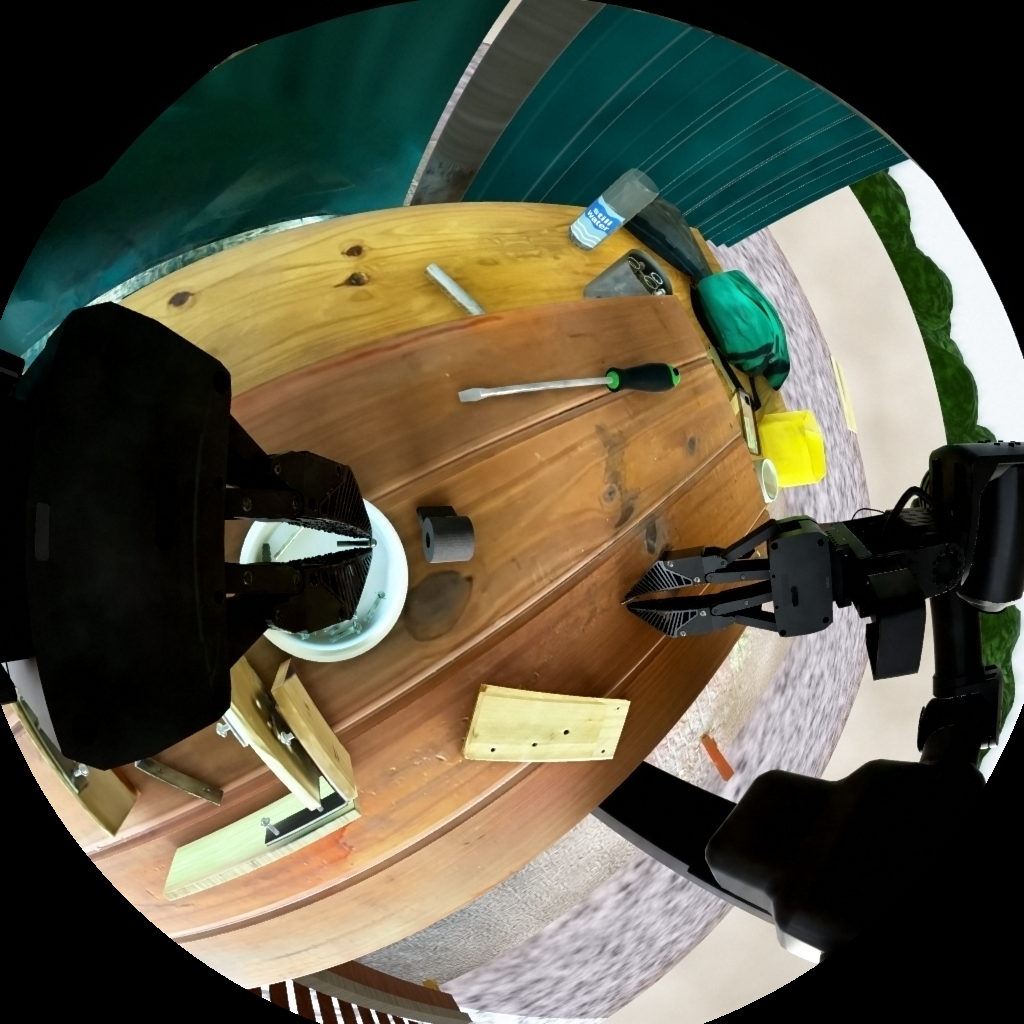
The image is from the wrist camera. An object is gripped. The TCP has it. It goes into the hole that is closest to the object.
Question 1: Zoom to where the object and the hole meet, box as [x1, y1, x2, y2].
[300, 460, 480, 640]
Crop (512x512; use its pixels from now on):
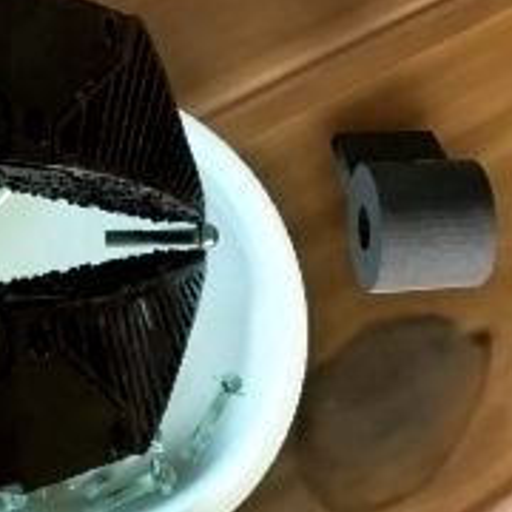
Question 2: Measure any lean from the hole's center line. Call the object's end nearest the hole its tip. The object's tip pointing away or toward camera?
toward
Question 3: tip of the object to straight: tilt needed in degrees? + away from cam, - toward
+13°
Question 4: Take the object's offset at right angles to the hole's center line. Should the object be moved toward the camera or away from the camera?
away from the camera
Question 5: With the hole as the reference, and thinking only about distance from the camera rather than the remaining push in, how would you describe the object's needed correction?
Further from the camera
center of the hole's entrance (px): [363, 227]
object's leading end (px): [218, 235]
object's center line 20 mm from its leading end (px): [118, 238]
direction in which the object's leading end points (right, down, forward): [0.97, -0.03, 0.26]
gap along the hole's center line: 32 mm
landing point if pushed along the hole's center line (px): [374, 227]
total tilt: 13°
